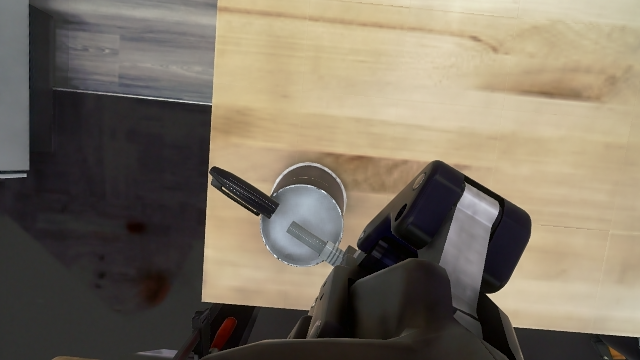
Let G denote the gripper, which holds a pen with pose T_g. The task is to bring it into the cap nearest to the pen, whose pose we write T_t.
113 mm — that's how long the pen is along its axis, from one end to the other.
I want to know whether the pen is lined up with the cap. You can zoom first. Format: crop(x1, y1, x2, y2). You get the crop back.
crop(220, 170, 320, 270)
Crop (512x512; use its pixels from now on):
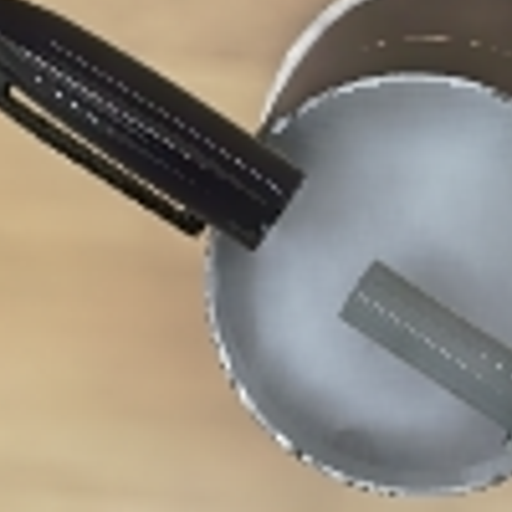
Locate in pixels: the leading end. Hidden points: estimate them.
(357, 287)
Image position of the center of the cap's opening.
(280, 212)
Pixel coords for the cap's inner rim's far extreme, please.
(281, 213)
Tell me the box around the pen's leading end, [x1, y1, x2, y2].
[338, 258, 377, 317]
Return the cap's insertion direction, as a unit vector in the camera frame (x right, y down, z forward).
[-0.82, -0.57, -0.06]
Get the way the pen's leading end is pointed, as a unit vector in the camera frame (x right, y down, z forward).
[-0.84, -0.54, 0.09]
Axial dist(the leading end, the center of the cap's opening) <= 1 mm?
No
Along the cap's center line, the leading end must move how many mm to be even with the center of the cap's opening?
13.8 mm
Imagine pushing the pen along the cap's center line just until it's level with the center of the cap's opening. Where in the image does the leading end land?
(268, 228)
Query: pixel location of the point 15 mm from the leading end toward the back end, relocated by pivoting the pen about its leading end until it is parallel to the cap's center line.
(453, 351)
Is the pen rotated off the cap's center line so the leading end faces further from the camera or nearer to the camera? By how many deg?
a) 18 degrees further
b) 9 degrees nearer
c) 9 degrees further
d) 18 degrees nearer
c
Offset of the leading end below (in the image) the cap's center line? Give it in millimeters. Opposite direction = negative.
+2.5
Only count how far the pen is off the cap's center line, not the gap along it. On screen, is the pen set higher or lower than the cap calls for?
lower
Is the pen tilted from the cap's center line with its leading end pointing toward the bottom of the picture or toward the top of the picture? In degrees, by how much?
0 degrees
